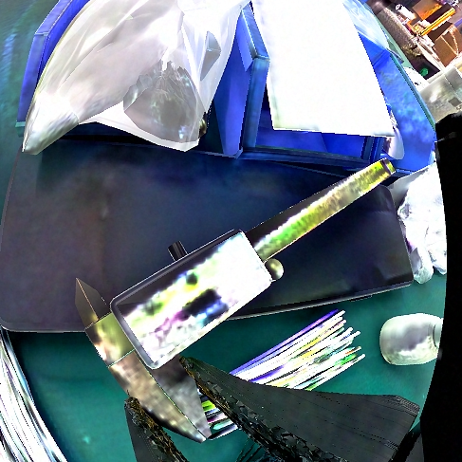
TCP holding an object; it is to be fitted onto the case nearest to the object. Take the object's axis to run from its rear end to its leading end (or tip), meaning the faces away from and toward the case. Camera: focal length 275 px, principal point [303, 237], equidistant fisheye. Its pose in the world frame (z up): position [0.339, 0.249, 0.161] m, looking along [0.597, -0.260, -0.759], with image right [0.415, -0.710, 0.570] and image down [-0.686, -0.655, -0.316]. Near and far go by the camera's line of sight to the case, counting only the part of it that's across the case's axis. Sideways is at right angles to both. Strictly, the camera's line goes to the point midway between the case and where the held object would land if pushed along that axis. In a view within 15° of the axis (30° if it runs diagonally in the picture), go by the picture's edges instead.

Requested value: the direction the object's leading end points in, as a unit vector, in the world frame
[0.00, 0.00, -1.00]
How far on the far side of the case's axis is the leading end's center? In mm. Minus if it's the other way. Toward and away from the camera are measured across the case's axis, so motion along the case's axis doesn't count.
12.2
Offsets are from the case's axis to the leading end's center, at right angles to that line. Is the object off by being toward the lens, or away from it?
Away from the lens, 12.2 mm.
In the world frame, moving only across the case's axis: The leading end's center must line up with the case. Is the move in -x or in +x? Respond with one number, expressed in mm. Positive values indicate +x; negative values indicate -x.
-7.7
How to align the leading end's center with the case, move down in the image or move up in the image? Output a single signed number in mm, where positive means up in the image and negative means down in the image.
13.6
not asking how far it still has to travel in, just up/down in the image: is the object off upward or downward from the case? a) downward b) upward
a
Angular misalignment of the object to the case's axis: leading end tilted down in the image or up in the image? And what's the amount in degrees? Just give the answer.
down, 0.1°
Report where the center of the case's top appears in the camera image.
[263, 227]
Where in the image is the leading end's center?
[310, 222]
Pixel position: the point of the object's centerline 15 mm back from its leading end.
[327, 212]
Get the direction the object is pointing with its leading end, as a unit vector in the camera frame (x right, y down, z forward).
[-0.57, 0.32, 0.76]
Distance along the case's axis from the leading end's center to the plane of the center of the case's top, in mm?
24.2 mm
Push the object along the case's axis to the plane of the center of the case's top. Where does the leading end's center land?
[288, 236]
